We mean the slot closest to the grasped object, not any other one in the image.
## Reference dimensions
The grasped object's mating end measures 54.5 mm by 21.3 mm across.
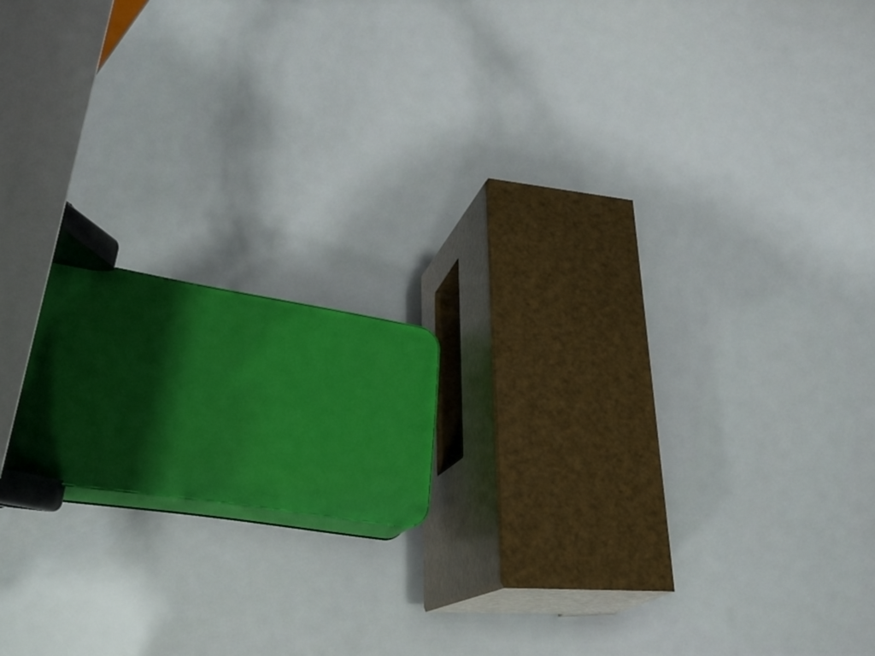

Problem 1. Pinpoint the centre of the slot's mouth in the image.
[447, 366]
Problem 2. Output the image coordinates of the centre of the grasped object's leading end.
[423, 436]
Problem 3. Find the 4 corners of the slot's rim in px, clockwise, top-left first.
[458, 257], [463, 457], [436, 477], [434, 290]
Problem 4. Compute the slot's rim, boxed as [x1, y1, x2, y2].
[434, 257, 463, 477]
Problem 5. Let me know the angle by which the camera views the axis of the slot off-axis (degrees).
73°
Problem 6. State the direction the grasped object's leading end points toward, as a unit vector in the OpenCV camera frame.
[0.95, 0.18, 0.27]
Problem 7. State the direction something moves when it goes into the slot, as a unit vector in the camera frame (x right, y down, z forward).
[0.96, 0.10, 0.28]
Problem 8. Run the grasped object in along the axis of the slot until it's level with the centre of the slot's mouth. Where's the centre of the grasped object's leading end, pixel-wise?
[441, 437]
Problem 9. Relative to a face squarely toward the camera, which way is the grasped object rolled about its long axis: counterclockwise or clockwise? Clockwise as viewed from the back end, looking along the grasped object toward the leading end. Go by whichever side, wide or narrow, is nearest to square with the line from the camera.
Counterclockwise
